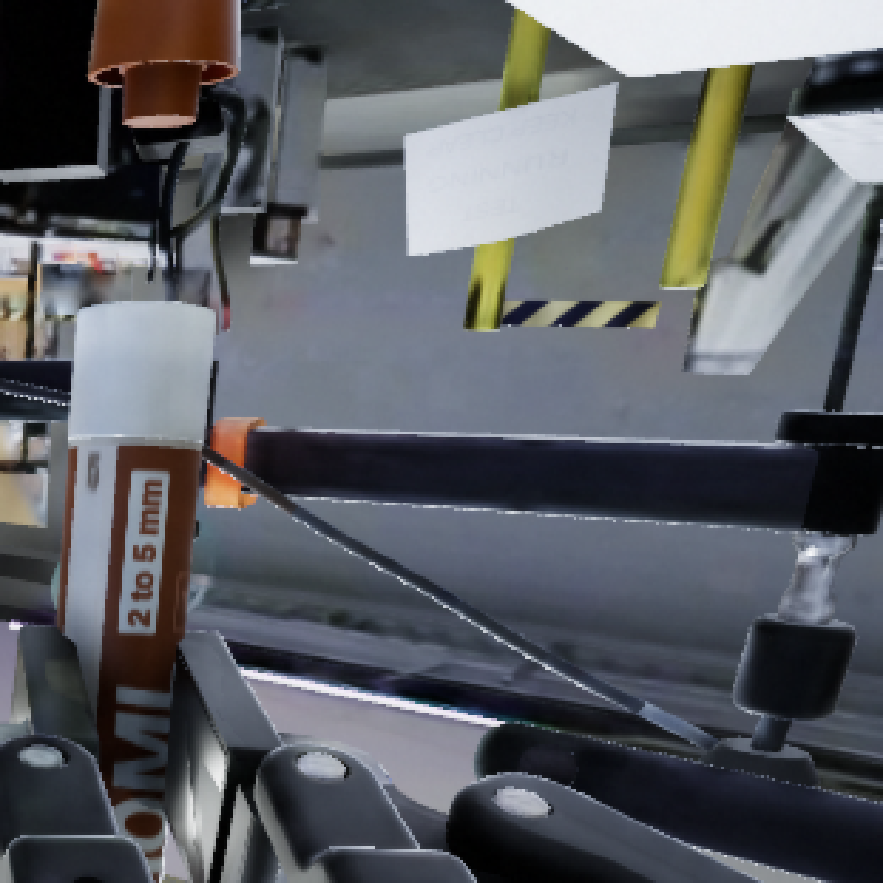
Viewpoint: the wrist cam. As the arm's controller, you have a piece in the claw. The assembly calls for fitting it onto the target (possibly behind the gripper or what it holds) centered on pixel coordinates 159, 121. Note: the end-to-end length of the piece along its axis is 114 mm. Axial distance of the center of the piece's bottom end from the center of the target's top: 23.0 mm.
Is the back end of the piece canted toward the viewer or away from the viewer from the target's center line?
toward

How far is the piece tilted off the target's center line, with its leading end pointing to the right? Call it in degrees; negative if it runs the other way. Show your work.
Leading end at (145, 313)
50 mm back along its center line: (114, 692)
If it were straight, that would be at (120, 681)
The difference has a component of 4.9 px to the left
At about 7.19 px/mm, that's 4.9 / 7.19 = 0.7 mm
Its back end leans asin(0.7 / 50) = 1° that way, so its leading end points to the right
=> 1
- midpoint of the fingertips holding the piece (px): (109, 695)
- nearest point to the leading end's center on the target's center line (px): (145, 313)
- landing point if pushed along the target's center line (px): (159, 116)
